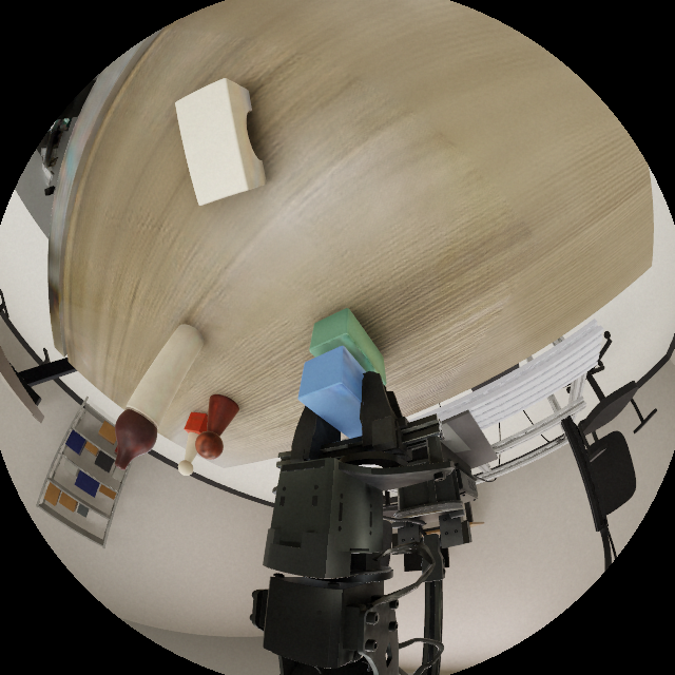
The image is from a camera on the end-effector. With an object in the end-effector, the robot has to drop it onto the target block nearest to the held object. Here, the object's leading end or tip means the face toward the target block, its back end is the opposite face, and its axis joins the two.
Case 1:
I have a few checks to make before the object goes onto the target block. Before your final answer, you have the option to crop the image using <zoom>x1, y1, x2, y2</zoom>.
<zoom>280, 310, 420, 450</zoom>
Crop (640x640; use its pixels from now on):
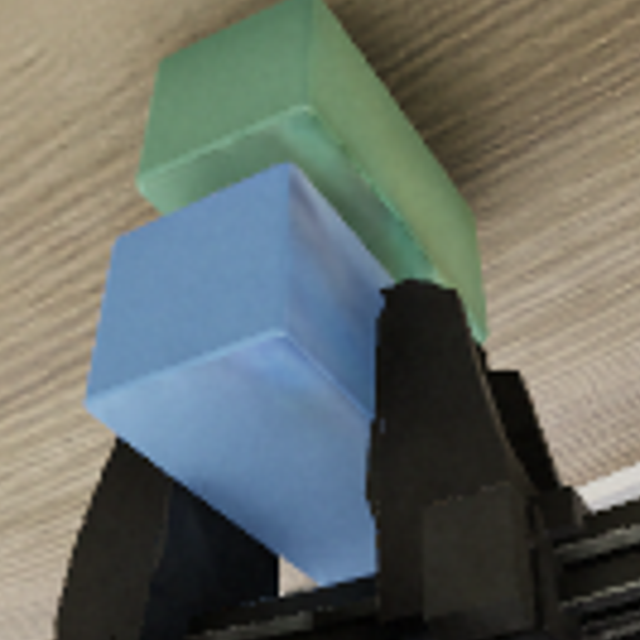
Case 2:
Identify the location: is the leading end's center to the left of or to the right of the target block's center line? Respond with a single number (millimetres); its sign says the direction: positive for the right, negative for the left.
-0.4
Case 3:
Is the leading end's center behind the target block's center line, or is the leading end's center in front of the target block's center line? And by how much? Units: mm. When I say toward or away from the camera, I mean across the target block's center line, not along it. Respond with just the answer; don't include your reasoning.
In front, 0.2 mm
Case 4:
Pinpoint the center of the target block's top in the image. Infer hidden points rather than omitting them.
(324, 271)
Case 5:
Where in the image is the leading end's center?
(320, 326)
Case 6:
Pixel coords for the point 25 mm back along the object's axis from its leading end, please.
(318, 475)
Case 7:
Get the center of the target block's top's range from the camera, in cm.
16.8 cm
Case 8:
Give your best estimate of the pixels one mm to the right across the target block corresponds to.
6.7
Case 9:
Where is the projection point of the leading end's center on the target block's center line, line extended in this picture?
(323, 327)
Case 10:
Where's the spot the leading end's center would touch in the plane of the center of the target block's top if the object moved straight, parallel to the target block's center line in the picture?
(321, 270)
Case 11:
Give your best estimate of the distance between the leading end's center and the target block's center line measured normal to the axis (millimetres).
0.5 mm
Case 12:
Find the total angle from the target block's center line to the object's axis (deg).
0°
